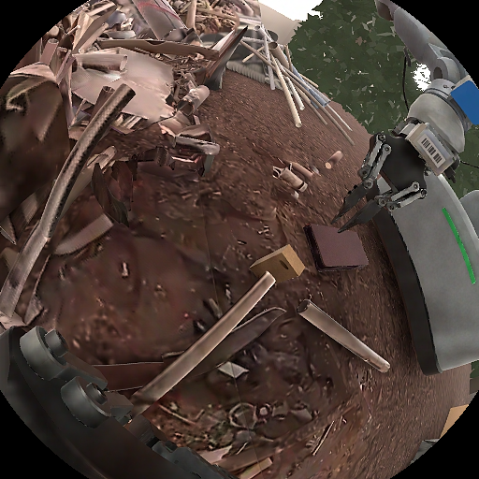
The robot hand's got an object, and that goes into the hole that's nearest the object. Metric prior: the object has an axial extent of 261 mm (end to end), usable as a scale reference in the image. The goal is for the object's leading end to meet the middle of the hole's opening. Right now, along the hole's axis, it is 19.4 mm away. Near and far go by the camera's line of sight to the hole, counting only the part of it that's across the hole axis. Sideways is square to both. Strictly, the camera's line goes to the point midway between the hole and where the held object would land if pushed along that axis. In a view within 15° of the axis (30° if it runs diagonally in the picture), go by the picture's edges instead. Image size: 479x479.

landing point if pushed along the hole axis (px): [280, 264]
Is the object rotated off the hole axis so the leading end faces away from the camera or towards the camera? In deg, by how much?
0.7° away
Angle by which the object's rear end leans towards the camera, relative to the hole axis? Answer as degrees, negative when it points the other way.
0.7
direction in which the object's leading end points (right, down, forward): [0.62, -0.47, 0.63]
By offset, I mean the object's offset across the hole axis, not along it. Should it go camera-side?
Yes.
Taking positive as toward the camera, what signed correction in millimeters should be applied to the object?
+3 mm
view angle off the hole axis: 47.2°
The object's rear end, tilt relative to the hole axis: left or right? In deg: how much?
0.5° left
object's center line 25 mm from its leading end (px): [256, 292]
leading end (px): [270, 276]
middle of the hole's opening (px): [283, 264]
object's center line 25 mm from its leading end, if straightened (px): [256, 292]
